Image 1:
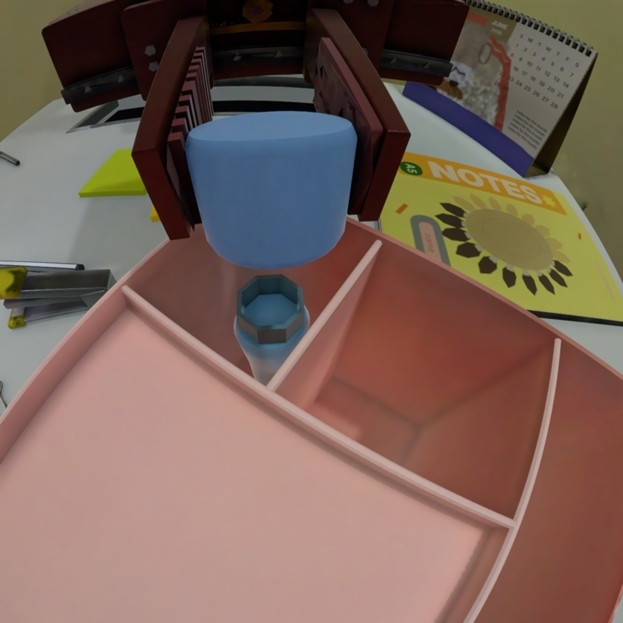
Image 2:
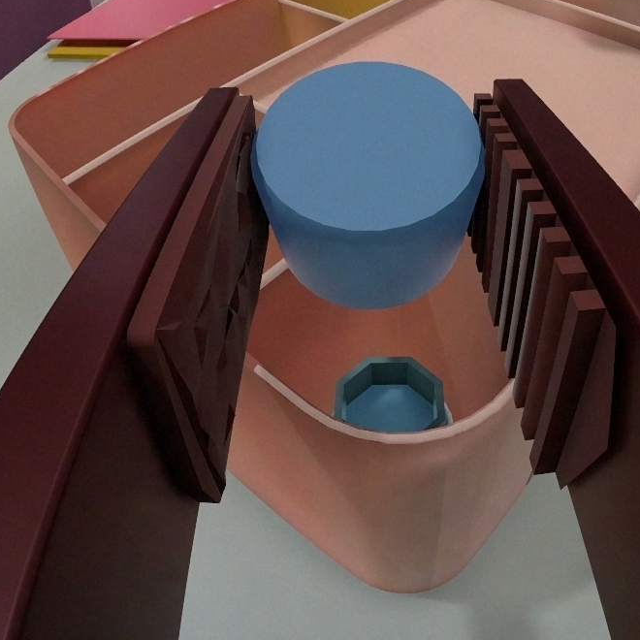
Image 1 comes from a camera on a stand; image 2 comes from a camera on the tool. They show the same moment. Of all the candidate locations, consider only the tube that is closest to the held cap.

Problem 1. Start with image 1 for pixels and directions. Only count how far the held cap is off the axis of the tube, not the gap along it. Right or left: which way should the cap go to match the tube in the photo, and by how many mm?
Left, 2.1 mm
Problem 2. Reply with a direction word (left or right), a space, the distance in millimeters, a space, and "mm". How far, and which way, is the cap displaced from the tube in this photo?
right 2.1 mm
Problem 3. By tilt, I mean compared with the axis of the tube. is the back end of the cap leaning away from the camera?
yes
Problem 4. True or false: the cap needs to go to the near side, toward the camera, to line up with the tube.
False
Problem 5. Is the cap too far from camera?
No
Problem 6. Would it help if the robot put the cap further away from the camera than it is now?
Yes
